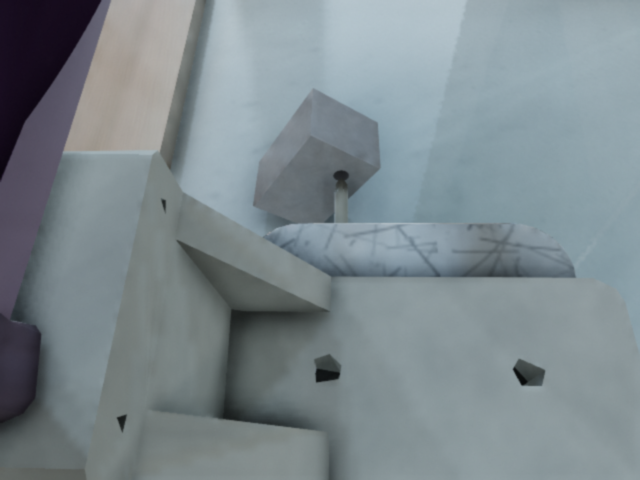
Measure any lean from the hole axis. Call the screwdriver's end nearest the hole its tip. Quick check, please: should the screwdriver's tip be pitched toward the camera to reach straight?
No
